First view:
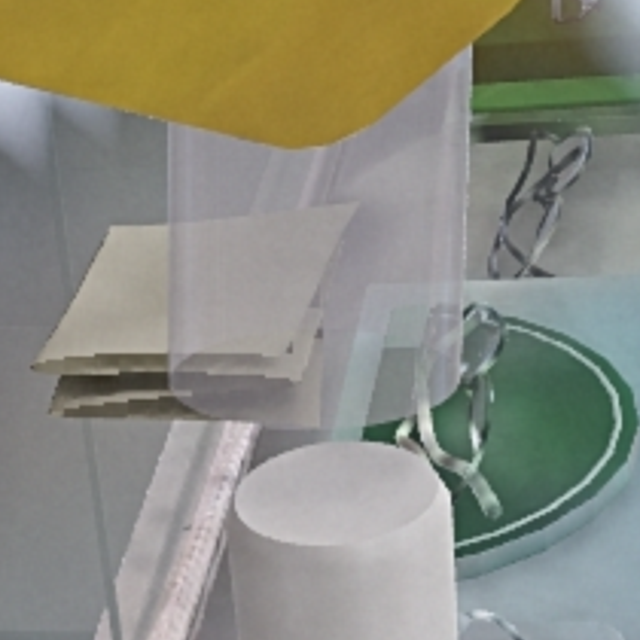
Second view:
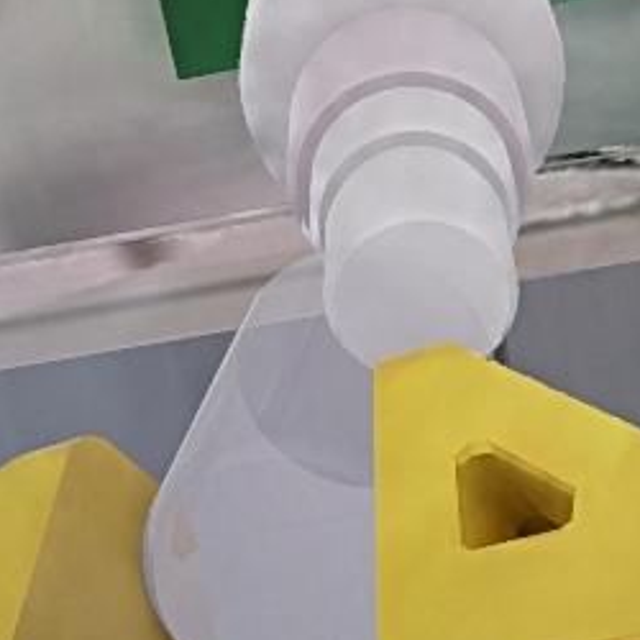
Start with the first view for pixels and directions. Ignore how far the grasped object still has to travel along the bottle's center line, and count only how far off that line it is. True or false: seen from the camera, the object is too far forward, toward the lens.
False
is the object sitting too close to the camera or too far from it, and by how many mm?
too far from the camera, 4.1 mm
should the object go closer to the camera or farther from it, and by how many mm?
closer to the camera, 4.1 mm
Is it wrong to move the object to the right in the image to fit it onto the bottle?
No
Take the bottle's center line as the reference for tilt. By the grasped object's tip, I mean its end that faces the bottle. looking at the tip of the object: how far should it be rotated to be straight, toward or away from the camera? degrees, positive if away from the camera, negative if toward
+7°
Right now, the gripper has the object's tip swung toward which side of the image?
Left
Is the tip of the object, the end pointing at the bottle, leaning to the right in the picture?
No
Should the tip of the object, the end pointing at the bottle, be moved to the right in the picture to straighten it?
Yes
